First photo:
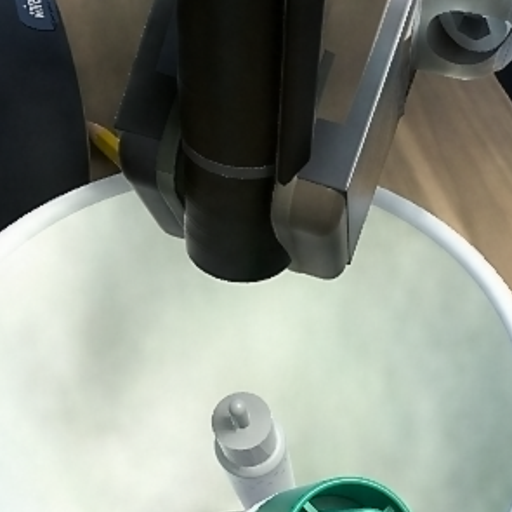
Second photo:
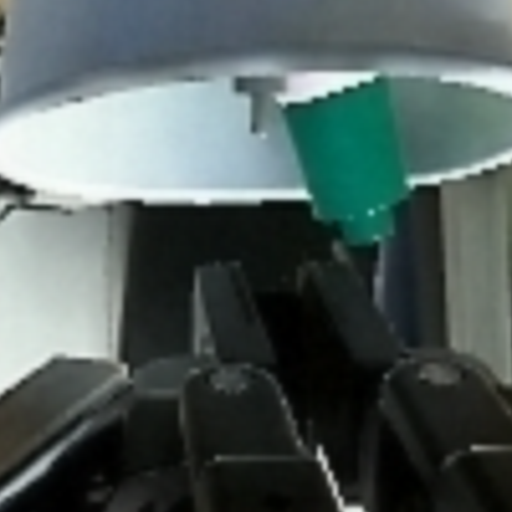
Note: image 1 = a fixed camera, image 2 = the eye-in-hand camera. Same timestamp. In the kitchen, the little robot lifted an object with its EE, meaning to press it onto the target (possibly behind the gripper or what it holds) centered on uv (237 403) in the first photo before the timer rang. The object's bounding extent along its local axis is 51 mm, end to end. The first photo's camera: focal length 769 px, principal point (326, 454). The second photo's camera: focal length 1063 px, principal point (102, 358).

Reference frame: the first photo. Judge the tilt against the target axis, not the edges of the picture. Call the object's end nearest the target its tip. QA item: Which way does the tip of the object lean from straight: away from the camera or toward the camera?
The tip leans 2.8° toward the camera.

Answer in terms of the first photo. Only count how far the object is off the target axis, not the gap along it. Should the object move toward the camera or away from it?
toward

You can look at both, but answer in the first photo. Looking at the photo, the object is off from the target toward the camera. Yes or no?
No
